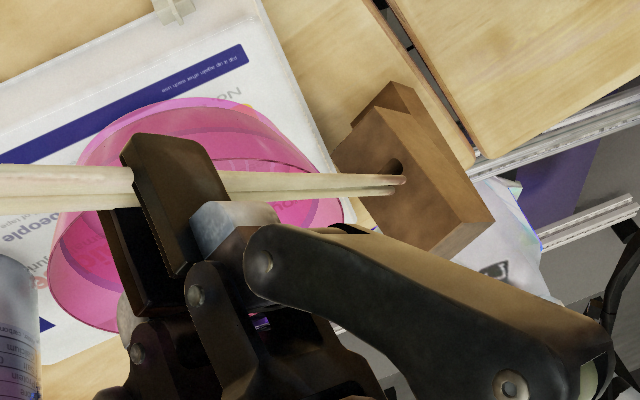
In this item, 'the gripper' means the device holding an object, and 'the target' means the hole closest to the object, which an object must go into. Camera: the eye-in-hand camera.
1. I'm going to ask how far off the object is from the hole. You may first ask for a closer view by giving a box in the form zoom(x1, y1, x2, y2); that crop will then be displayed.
zoom(320, 130, 440, 250)
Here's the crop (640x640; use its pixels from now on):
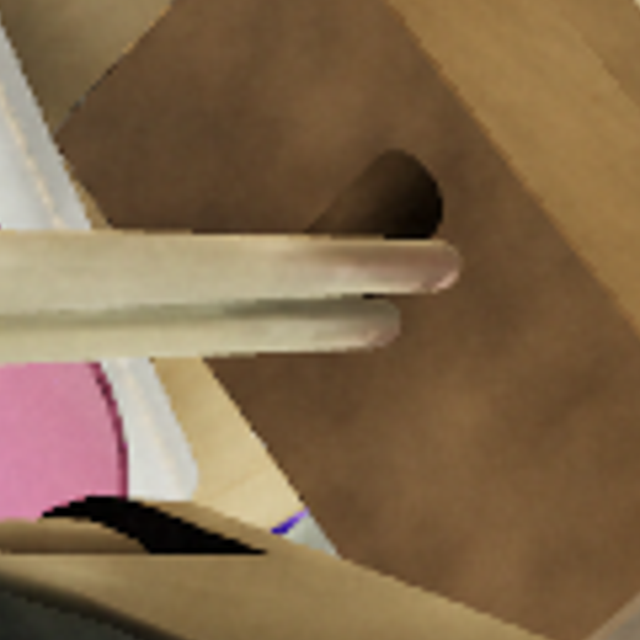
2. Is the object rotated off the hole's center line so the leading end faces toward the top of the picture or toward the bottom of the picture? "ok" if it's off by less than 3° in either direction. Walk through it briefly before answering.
Leading end at (414, 294)
50 mm back along its center line: (55, 297)
If it were straight, that would be at (27, 273)
The difference has a component of 21.7 px toward the bottom of the picture
At about 15.23 px/mm, that's 21.7 / 15.23 = 1.4 mm
Its tail end leans asin(1.4 / 50) = 2° that way, so its leading end points toward the top of the picture
Answer: ok
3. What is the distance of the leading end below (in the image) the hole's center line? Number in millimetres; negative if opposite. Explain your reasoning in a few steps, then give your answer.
Leading end at (414, 294), hole at (366, 234)
Gap along the axis ≈ 6.9 mm
Pushed straight in, it lands at (458, 296)
Its miss has a component of 56.3 px toward the bottom of the picture
Scale that way ≈ 12.4 px/mm
Offset = 56.3 / 12.4 = 4.5 mm
Answer: 4.5
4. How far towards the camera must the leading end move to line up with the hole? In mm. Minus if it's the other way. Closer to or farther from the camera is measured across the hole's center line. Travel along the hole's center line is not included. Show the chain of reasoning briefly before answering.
Leading end at (414, 294), hole at (366, 234)
Gap along the axis ≈ 6.9 mm
Pushed straight in, it lands at (458, 296)
Its miss has a component of 96.2 px nearer to the camera
Scale that way ≈ 10.75 px/mm
Offset = 96.2 / 10.75 = 8.9 mm
Answer: -8.9
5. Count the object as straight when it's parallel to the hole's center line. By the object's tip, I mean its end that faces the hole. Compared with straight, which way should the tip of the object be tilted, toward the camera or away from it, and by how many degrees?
Toward the camera, 3°
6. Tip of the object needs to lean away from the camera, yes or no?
No
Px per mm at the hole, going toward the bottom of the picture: 12.3
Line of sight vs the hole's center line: 31°
